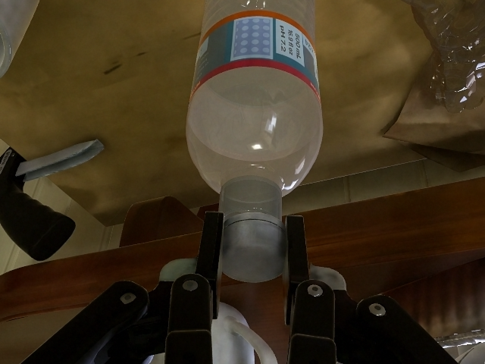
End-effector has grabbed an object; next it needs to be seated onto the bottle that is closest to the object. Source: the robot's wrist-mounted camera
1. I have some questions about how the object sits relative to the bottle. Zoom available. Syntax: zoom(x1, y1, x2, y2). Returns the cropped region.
zoom(170, 160, 320, 310)
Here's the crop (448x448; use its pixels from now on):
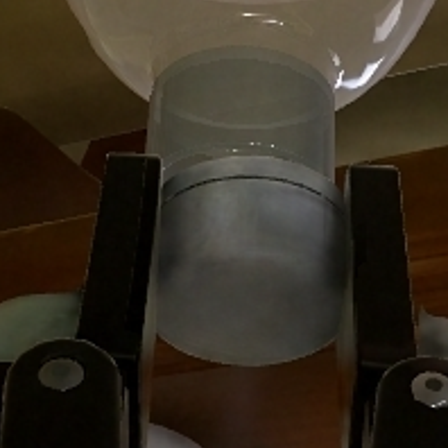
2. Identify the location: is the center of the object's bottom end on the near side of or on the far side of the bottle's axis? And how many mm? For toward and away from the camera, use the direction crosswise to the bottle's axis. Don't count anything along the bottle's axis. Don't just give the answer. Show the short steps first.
Leading end at [249, 217], bottle at [238, 197]
Gap along the axis ≈ 4.7 mm
Pushed straight on, it lands at [250, 187]
Its miss has a component of 10.7 px to the near side
Scale that way ≈ 3.98 px/mm
Offset = 10.7 / 3.98 = 2.7 mm
Answer: Near side, 2.7 mm
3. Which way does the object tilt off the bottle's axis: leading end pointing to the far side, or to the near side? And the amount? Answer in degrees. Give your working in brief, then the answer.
If it were straight, the object would be seen about 59° from end-on
It's seen about 52° from end-on
Its tail end leans 59 - 52 = 7° to the near side, so its leading end points to the far side
Answer: Far side, 7 degrees
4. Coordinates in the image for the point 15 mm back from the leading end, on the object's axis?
[248, 313]
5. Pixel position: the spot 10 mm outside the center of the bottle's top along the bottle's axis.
[235, 262]
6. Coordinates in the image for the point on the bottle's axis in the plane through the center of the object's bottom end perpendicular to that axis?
[236, 227]
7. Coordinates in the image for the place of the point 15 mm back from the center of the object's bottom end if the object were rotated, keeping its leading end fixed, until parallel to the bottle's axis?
[244, 319]
